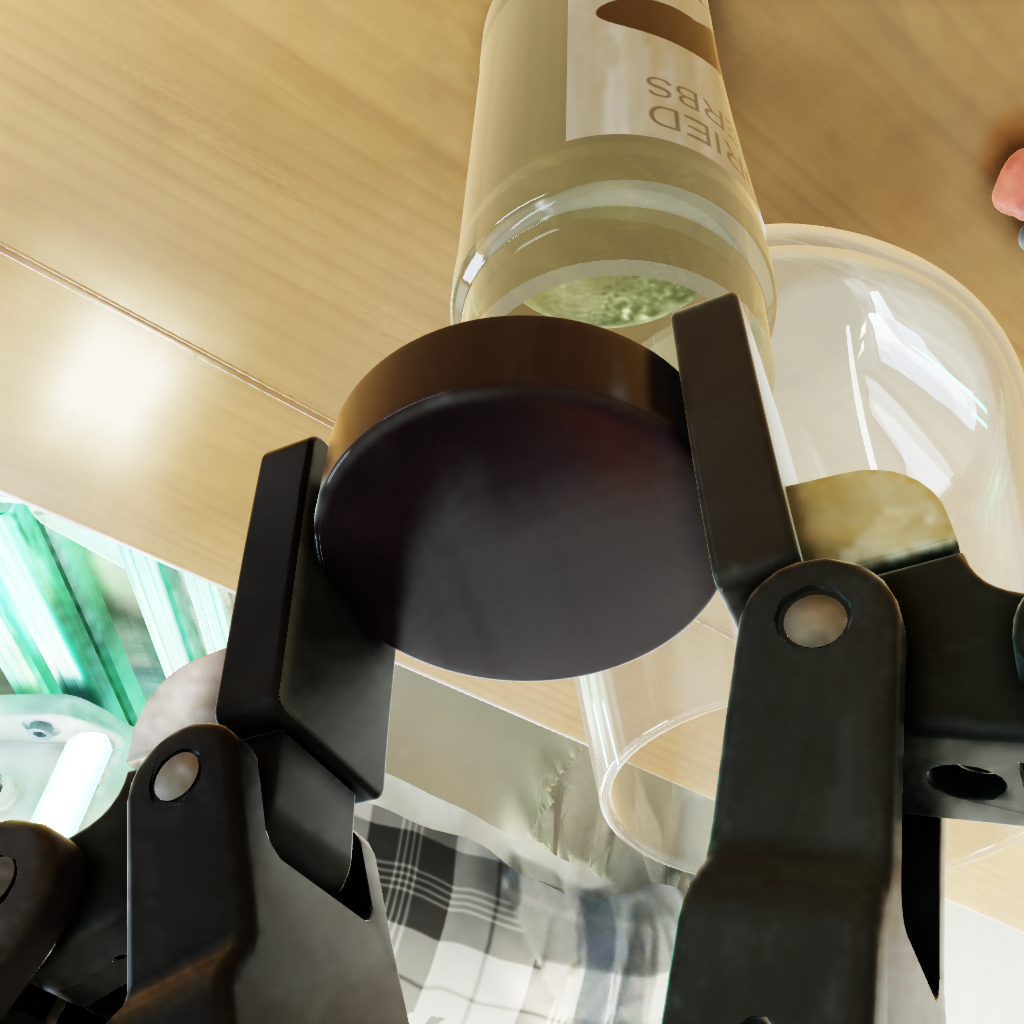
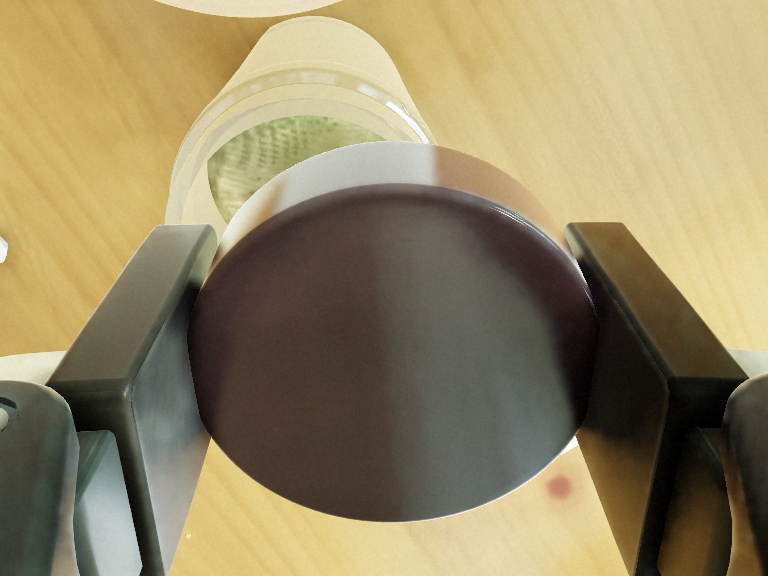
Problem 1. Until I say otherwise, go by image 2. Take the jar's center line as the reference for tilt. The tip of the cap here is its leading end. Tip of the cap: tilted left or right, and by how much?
Right by 4°
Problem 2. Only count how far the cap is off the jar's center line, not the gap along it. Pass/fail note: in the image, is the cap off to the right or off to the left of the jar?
Off to the right
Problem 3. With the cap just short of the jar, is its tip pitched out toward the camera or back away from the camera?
Out toward the camera
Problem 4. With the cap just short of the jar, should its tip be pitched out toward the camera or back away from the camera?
Back away from the camera
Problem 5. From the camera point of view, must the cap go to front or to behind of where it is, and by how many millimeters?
To front, 4 mm
